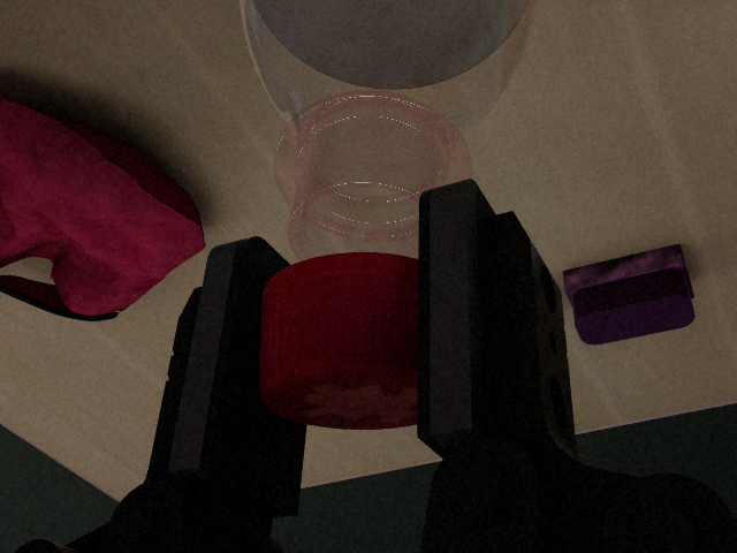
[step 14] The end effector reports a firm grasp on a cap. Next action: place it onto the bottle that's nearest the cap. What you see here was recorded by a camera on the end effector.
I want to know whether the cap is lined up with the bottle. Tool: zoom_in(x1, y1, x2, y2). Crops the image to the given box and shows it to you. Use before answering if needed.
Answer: zoom_in(150, 30, 520, 400)
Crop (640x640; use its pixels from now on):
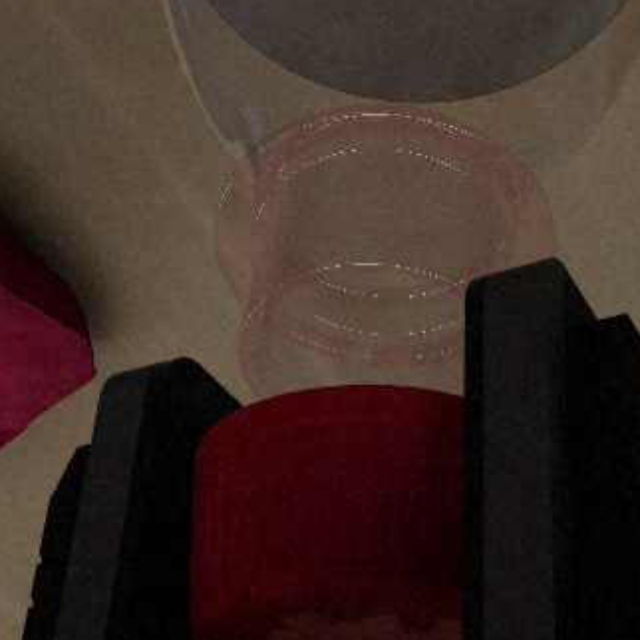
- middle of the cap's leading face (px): (368, 463)
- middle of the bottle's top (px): (374, 363)
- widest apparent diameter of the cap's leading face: 345 px
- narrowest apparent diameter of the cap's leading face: 145 px
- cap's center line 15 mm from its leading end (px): (368, 632)
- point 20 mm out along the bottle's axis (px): (358, 543)
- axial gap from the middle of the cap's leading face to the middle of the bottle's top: 11.4 mm
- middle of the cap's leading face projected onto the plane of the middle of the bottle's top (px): (376, 365)

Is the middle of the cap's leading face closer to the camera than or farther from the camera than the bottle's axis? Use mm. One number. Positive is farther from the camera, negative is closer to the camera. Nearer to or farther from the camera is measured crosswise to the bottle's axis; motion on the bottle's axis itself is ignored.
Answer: +0.2

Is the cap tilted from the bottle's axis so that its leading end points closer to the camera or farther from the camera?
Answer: closer

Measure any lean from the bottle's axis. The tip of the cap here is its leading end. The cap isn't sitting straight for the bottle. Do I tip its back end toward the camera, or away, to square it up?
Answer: Toward

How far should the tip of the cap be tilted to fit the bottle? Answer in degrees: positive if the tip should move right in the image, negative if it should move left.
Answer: +4°

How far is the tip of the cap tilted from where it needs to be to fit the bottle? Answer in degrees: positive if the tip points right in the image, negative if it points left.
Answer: -4°
